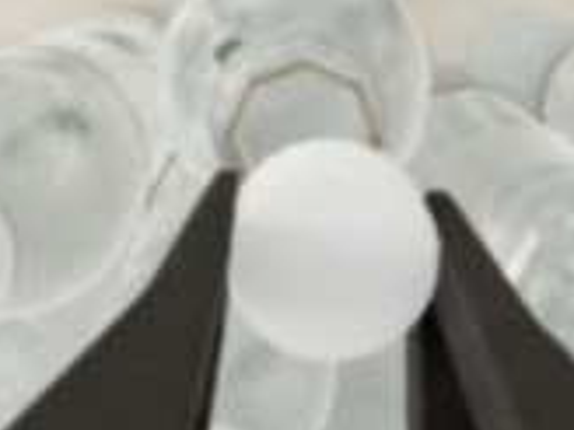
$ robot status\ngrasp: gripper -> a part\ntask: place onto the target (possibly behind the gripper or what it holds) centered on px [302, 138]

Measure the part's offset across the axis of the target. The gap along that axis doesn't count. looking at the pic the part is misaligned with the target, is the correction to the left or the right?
to the left

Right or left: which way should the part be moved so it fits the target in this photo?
left

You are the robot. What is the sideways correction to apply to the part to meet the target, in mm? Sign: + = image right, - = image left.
-3 mm

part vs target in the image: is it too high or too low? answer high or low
low
